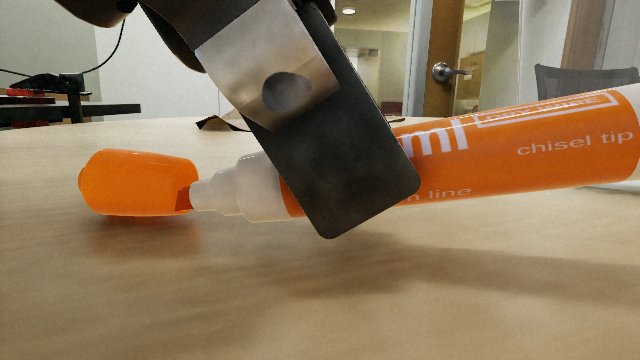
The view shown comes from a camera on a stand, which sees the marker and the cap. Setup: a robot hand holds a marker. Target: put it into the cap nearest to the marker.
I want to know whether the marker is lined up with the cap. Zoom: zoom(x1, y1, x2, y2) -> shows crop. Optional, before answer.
zoom(90, 60, 320, 290)
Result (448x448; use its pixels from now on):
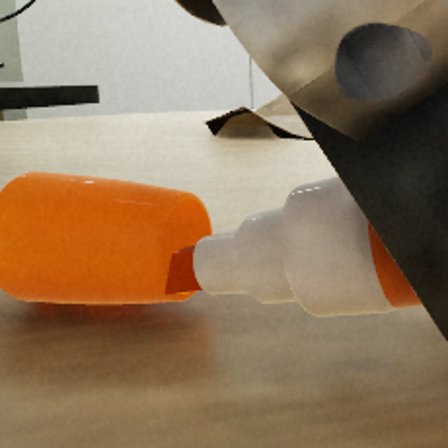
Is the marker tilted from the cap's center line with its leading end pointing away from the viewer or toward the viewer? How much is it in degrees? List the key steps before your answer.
If it were straight, the marker would be seen about 60° from end-on
It's seen about 57° from end-on
Its rear end leans 60 - 57 = 3° toward the viewer, so its leading end points away from the viewer
So: 3° away
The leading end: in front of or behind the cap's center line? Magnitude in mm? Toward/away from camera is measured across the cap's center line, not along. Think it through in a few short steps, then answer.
Leading end at (168, 279), cap at (187, 246)
Gap along the axis ≈ 1.7 mm
Pushed straight in, it lands at (156, 278)
Its miss has a component of 28.1 px toward the viewer
Scale that way ≈ 4.09 px/mm
Offset = 28.1 / 4.09 = 6.9 mm
So: 6.9 mm in front
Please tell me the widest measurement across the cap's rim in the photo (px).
94
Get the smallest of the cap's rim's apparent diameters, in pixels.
49
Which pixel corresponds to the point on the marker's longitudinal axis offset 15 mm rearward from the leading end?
(278, 263)
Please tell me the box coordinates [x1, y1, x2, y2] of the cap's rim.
[160, 199, 210, 293]
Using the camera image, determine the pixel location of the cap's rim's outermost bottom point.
(182, 294)
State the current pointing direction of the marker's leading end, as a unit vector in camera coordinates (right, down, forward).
[-0.97, 0.14, 0.19]
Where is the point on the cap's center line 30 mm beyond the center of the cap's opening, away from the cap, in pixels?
(402, 260)
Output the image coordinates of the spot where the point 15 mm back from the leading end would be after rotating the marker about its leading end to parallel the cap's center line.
(282, 287)
